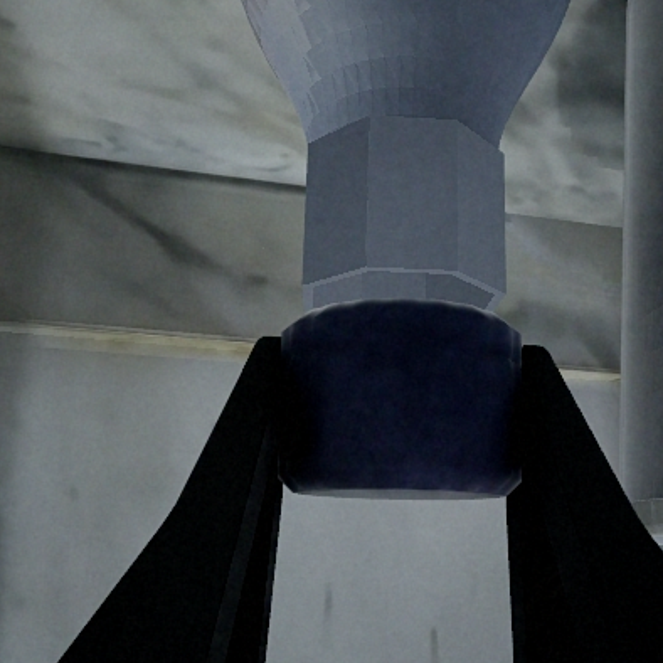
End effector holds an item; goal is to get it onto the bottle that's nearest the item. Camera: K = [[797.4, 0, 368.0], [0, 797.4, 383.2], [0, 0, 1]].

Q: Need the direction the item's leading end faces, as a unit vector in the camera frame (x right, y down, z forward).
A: [0.02, -0.98, 0.19]
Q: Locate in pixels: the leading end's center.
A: x=400, y=328
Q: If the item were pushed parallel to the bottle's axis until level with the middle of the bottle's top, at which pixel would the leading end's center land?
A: x=401, y=312
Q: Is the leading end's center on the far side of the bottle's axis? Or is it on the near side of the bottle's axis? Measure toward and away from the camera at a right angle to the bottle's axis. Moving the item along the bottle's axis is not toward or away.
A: Far side
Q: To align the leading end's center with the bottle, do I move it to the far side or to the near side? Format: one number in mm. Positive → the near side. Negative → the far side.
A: 4.3
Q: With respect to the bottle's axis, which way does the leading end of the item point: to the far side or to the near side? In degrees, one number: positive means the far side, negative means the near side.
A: -1
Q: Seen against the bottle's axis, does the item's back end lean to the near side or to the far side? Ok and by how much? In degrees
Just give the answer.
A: Far side, 1°
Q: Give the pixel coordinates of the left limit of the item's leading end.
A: x=286, y=327
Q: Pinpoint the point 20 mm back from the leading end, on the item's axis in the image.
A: x=398, y=466
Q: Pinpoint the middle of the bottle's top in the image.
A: x=400, y=302
